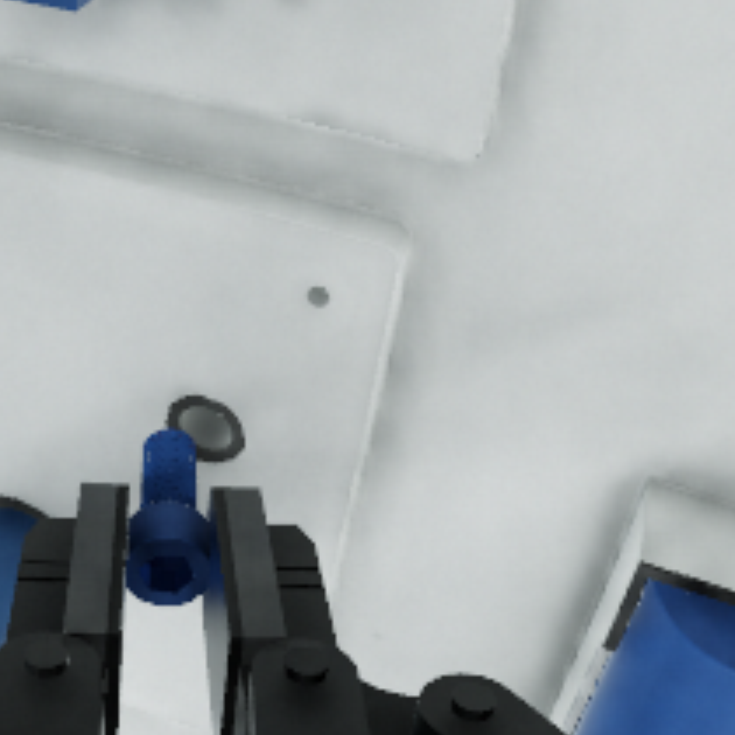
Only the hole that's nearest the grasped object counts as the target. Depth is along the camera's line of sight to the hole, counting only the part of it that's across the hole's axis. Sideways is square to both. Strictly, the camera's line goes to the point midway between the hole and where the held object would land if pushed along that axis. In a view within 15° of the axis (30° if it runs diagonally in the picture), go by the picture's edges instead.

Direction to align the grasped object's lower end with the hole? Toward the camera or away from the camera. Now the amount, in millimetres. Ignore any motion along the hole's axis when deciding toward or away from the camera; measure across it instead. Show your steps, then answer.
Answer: Leading end at [169, 447], hole at [205, 430]
Gap along the axis ≈ 5.6 mm
Pushed straight in, it lands at [181, 426]
Its miss has a component of 9.2 px away from the camera
Scale that way ≈ 4.86 px/mm
Offset = 9.2 / 4.86 = 1.9 mm
=> toward, 1.9 mm

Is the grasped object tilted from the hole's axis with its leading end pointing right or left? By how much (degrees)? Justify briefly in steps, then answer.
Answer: Leading end at [169, 447]
20 mm back along its center line: [167, 533]
If it were straight, that would be at [120, 528]
The difference has a component of 43.0 px right
At about 7.05 px/mm, that's 43.0 / 7.05 = 6.1 mm
Its tail end leans asin(6.1 / 20) = 18° that way, so its leading end points left
=> left, 18°

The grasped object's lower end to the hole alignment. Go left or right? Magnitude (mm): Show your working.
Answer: Leading end at [169, 447], hole at [205, 430]
Gap along the axis ≈ 5.6 mm
Pushed straight in, it lands at [181, 426]
Its miss has a component of 21.5 px left
Scale that way ≈ 6.44 px/mm
Offset = 21.5 / 6.44 = 3.3 mm
=> right, 3.3 mm

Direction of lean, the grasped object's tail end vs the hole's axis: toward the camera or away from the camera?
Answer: toward
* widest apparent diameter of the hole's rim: 57 px
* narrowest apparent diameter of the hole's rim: 43 px
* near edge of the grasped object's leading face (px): [179, 427]
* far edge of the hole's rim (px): [193, 448]
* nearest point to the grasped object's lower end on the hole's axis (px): [192, 451]
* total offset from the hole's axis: 3.8 mm
